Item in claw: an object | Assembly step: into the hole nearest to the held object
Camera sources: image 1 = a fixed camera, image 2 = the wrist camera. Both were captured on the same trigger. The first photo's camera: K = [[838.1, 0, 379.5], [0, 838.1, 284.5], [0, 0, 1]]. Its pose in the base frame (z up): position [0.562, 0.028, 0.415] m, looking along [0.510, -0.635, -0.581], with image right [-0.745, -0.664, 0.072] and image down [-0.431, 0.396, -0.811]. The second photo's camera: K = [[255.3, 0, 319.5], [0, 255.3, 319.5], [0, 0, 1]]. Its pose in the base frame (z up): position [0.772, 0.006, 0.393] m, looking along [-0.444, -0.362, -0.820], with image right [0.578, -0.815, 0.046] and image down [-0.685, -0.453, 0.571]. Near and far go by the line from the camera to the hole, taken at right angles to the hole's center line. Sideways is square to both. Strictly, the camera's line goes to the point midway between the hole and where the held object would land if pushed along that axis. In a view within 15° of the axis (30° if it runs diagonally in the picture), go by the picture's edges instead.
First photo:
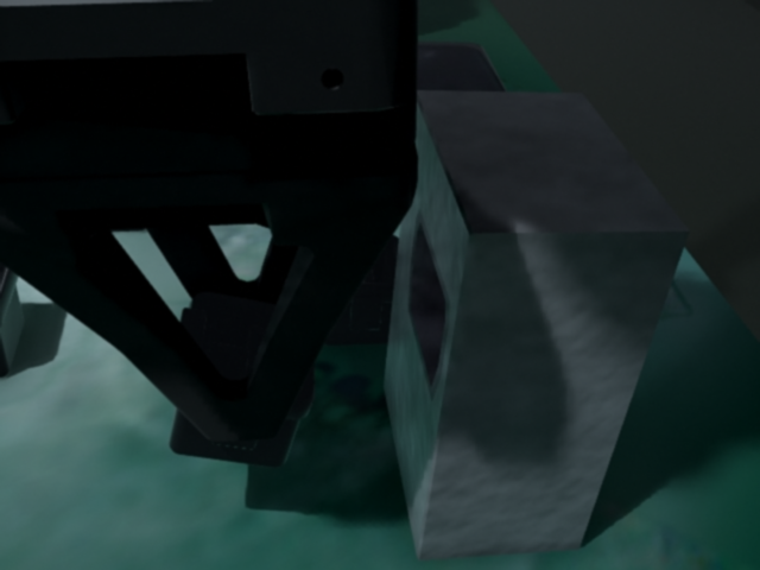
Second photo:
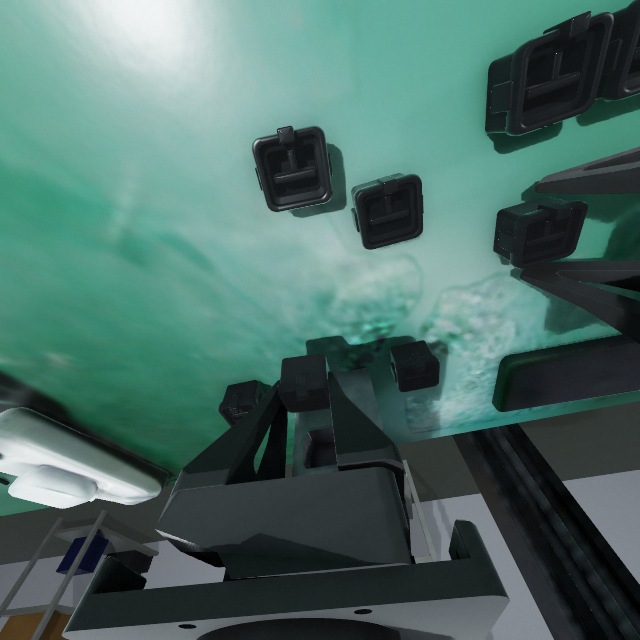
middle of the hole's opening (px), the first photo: (426, 304)
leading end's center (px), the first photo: (304, 389)
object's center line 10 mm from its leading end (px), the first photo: (261, 382)
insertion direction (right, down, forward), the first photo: [0.99, -0.02, 0.15]
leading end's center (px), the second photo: (311, 394)
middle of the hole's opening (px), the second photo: (328, 445)
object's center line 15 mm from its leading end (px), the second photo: (306, 383)
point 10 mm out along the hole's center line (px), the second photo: (324, 437)
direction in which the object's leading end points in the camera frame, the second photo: [0.17, 0.66, 0.73]
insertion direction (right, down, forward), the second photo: [0.24, 0.79, 0.56]
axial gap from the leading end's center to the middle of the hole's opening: 26.5 mm
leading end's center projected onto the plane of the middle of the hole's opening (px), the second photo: (321, 417)
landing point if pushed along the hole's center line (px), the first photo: (419, 385)
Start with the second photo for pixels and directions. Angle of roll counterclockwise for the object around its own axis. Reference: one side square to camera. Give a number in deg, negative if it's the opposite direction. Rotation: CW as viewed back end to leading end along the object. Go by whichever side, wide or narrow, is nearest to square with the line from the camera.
-21
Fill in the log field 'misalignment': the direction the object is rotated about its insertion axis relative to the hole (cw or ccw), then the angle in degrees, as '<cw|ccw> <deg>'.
cw 2
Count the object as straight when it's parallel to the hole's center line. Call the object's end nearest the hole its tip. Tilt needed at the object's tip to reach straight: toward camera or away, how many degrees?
Toward, 13°
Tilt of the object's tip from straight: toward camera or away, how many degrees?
Away, 13°
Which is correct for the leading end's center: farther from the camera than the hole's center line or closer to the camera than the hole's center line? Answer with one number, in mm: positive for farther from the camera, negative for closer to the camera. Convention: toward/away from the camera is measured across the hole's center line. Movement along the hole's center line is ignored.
21.1
